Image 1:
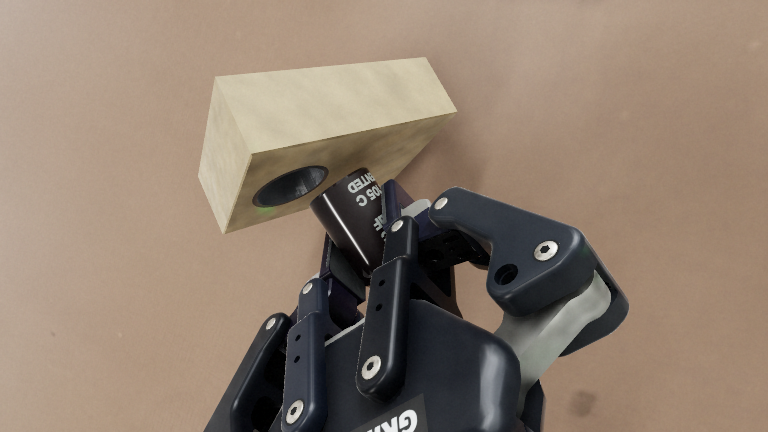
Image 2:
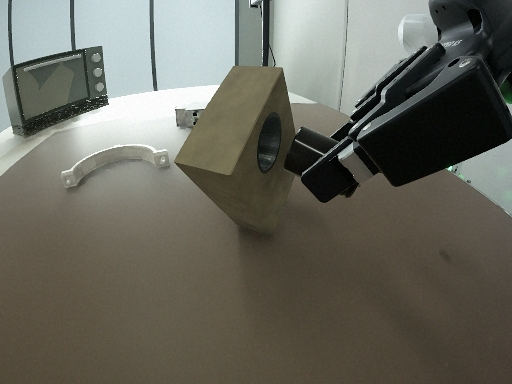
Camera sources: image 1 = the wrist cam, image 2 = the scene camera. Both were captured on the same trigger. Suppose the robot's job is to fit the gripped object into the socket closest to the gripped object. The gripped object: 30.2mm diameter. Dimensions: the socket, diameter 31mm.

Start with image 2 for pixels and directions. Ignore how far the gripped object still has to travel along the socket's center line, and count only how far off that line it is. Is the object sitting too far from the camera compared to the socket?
Yes
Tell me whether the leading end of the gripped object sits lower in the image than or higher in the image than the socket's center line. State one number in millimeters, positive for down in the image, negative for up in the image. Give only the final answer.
0.2
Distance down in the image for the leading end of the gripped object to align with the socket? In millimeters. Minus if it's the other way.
-0.2
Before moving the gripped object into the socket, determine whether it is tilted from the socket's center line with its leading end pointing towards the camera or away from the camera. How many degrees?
8° towards
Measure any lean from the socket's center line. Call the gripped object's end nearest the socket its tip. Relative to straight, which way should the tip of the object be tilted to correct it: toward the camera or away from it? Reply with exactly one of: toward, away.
away
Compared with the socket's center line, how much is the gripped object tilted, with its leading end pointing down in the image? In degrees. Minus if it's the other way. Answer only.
-12
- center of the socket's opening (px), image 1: (291, 187)
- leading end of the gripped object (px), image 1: (337, 185)
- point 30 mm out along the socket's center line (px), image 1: (320, 248)
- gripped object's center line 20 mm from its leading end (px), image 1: (363, 223)
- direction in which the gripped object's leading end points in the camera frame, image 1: [-0.57, -0.82, -0.03]
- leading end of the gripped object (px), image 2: (293, 147)
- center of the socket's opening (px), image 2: (270, 143)
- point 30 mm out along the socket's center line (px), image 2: (322, 153)
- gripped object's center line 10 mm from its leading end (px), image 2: (307, 154)
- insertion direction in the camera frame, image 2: [-0.90, -0.24, 0.36]
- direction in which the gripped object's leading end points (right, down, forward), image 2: [-0.89, -0.42, 0.19]
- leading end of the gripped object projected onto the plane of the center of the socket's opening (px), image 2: (280, 145)
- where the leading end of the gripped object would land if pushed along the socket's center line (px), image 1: (328, 169)
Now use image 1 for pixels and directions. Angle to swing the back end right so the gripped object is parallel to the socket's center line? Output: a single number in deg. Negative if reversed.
-9
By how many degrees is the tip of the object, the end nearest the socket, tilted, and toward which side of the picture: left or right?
9° to the left
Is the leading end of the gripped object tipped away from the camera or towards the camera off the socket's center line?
towards
